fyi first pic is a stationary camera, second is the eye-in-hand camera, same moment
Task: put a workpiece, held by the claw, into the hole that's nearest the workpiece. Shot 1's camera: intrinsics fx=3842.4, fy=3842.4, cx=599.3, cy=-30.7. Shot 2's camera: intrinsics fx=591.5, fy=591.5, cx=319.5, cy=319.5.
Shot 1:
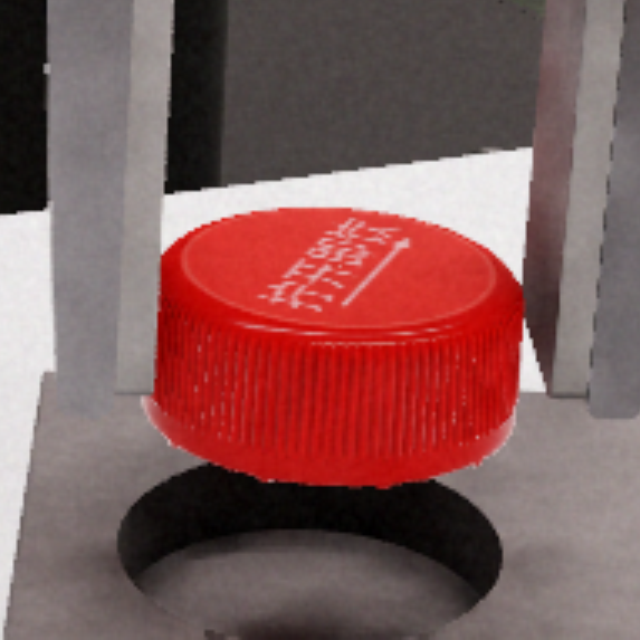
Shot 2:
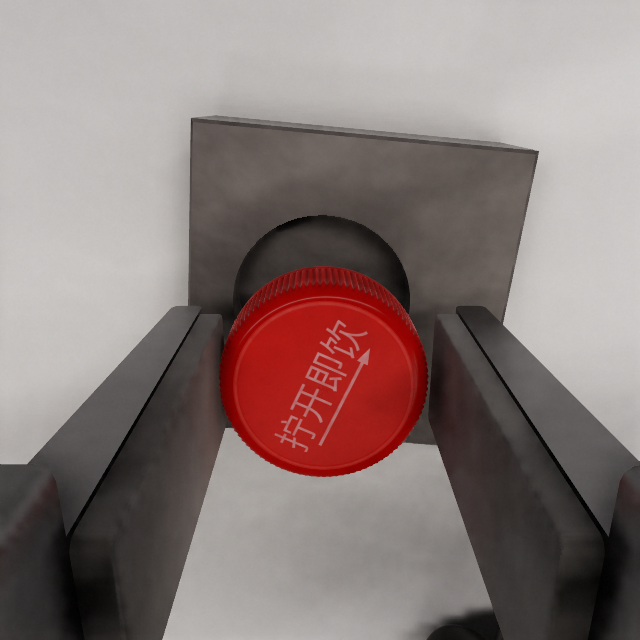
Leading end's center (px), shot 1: x=329, y=411
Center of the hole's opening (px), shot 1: x=310, y=545
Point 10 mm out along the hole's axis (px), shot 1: x=317, y=438
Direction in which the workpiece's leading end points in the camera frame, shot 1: [-0.09, 0.95, 0.30]
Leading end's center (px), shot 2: x=322, y=358
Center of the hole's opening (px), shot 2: x=321, y=303
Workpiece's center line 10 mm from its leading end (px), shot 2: x=323, y=381
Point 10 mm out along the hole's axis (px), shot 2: x=321, y=323
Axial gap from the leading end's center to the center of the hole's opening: 1.46 cm
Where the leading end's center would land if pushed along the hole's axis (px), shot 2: x=323, y=325
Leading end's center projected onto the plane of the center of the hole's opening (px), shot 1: x=319, y=571
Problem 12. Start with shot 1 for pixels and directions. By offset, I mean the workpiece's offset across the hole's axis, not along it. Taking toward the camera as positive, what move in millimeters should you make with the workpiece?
-4.1 mm
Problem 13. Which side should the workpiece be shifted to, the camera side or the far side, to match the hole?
The far side, 4.1 mm.
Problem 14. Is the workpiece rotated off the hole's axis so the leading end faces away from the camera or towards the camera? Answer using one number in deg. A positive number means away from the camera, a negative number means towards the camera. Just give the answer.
-4
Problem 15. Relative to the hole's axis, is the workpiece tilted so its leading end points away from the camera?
No
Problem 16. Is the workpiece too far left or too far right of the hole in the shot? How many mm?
Right, 0.8 mm
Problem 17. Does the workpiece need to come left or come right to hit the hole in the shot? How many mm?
Left, 0.8 mm
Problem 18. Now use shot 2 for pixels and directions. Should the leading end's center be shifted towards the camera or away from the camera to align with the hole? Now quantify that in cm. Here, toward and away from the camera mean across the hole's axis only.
Towards, 0.41 cm
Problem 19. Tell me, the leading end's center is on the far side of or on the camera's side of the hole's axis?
Far side
